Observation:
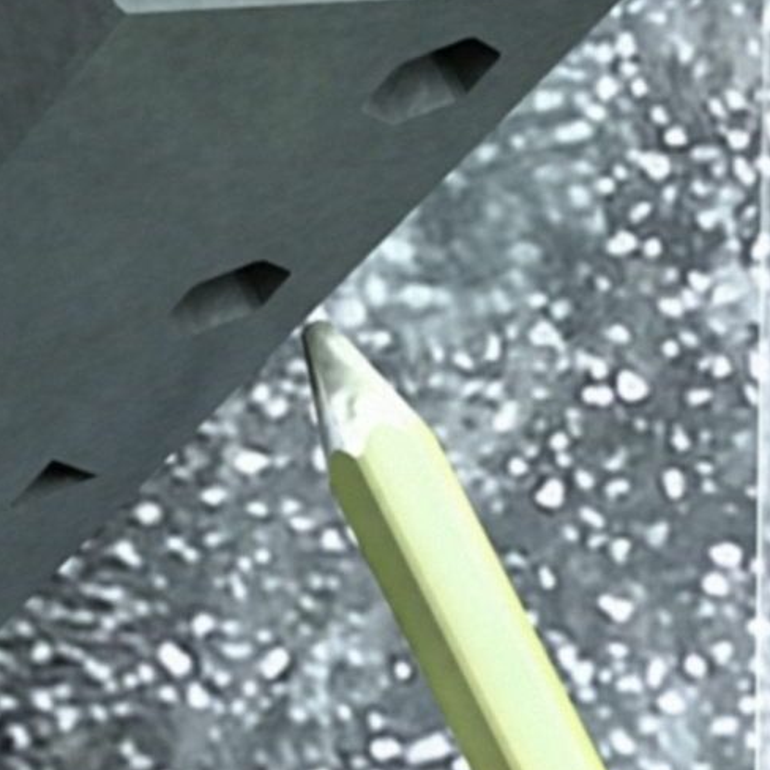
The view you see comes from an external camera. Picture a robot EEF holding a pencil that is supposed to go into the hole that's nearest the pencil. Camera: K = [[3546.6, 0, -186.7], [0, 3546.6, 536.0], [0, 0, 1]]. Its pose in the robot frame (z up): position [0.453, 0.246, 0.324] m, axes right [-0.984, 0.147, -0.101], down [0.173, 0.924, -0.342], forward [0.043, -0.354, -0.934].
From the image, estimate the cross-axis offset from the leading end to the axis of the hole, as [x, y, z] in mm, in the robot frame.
[3.8, 0.8, -5.5]

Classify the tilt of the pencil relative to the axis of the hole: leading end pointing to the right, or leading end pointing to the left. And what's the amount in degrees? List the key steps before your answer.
Leading end at [313, 324]
30 mm back along its center line: [496, 689]
If it were straight, that would be at [490, 691]
The difference has a component of 6.7 px to the right
At about 14.65 px/mm, that's 6.7 / 14.65 = 0.5 mm
Its back end leans asin(0.5 / 30) = 1° that way, so its leading end points to the left
So: Left, 1 degree

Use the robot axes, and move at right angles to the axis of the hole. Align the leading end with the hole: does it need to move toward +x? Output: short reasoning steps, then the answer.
Move to the right ≈ -4.8 mm, along [-0.96, -0.21, 0.19]
Move further from the camera ≈ 4.7 mm, along [-0.18, -0.04, -0.98]
x: -4.8 × -0.96 + 4.7 × -0.18 = 3.8 mm
So: Yes

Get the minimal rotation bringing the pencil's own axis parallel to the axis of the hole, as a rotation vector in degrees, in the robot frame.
[1, 0, -1]

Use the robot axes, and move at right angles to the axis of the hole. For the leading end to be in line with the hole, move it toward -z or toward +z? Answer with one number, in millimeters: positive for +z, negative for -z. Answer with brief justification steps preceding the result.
Move to the right ≈ -4.8 mm, along [-0.96, -0.21, 0.19]
Move further from the camera ≈ 4.7 mm, along [-0.18, -0.04, -0.98]
z: -4.8 × 0.19 + 4.7 × -0.98 = -5.5 mm
So: -5.5

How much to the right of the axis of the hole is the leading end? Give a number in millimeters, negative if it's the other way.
4.8

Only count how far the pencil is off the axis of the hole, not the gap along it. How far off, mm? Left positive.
-4.8 mm

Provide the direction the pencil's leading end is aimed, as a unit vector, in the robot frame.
[0.23, -0.97, 0.01]

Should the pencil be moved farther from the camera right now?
Yes

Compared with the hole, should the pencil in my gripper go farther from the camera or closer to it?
It should go farther from the camera.

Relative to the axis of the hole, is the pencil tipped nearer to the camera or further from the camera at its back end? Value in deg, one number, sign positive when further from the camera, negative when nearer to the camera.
1

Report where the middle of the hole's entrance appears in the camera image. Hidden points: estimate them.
[226, 297]

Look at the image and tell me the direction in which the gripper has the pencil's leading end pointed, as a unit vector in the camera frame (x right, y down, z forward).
[-0.37, -0.86, 0.35]

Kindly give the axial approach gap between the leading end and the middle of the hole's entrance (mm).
6.6 mm

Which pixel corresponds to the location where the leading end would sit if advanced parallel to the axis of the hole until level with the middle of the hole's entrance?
[276, 247]

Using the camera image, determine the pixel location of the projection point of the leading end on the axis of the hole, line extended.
[262, 373]
